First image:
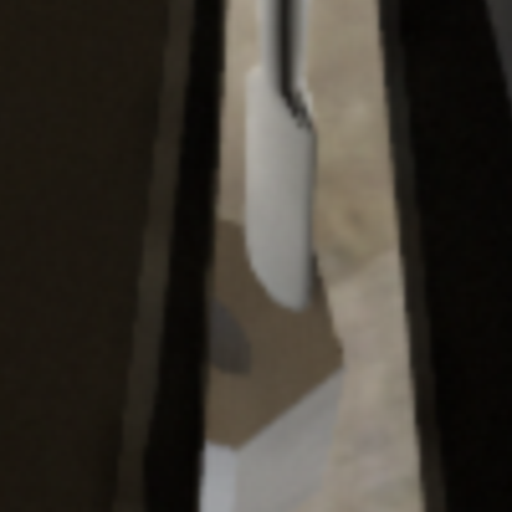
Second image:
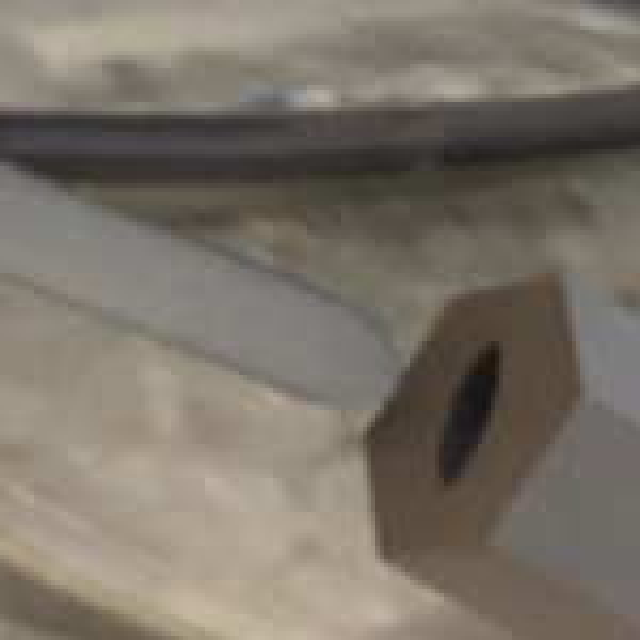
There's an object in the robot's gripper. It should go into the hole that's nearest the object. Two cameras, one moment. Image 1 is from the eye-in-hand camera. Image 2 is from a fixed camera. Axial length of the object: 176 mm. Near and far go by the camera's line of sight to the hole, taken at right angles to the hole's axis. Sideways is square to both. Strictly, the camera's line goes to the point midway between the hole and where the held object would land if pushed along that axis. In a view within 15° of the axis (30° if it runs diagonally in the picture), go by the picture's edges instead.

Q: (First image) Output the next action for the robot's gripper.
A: Swing the object's back end 8 degrees toward the camera, pivoting on its leading end. Move the object 0.4 cm left and 0.2 cm toward the camera. Then guide it straight in.
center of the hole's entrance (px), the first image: (206, 326)
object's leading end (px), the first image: (276, 296)
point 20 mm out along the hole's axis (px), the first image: (209, 240)
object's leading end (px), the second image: (397, 377)
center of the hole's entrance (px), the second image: (469, 414)
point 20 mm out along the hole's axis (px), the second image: (192, 248)
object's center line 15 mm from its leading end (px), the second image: (173, 287)
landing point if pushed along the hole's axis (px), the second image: (426, 394)
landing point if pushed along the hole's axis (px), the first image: (276, 305)
